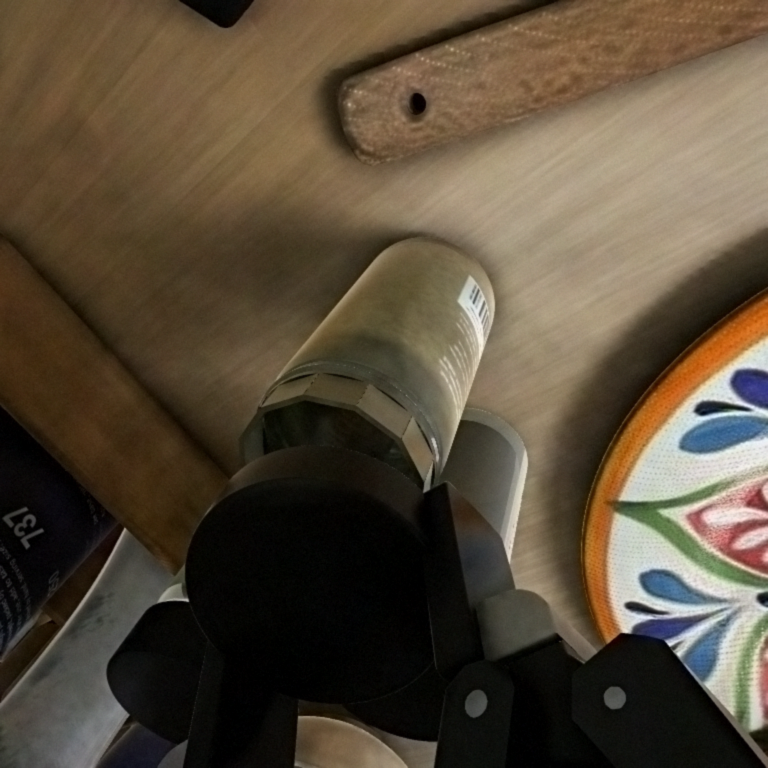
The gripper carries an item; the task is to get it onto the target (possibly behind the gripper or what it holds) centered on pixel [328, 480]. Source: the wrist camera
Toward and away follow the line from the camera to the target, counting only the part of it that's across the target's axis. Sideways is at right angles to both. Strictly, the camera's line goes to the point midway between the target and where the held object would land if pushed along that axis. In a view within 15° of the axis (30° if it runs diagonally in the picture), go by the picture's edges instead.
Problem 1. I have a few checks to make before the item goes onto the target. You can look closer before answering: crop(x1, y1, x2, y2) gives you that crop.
crop(130, 260, 570, 700)
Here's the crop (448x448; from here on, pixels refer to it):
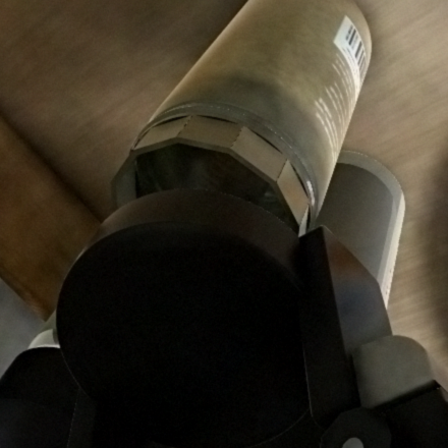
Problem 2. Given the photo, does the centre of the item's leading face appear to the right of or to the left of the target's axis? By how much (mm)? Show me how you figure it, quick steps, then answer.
Leading end at (202,303), target at (201,224)
Gap along the axis ≈ 19.1 mm
Pushed straight on, it lands at (232,242)
Its miss has a component of 35.7 px right
Scale that way ≈ 4.51 px/mm
Offset = 35.7 / 4.51 = 7.9 mm
So: 7.9 mm right
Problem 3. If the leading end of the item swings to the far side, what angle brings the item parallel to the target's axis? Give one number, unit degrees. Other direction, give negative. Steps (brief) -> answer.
If it were straight, the item would be seen about 50° from end-on
It's seen about 38° from end-on
Its tail end leans 50 - 38 = 12° to the near side, so its leading end points to the far side
So: -12
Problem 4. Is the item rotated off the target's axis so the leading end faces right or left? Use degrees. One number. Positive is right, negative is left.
-3
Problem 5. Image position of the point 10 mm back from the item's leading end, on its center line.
(190,335)
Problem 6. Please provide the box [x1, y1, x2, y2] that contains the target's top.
[109, 138, 298, 300]
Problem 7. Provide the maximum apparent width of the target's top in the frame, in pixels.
199
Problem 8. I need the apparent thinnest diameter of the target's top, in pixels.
146
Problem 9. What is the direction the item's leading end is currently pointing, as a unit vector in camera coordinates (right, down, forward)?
[0.15, -0.35, 0.92]
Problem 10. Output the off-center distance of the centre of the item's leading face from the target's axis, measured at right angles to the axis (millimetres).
7.9
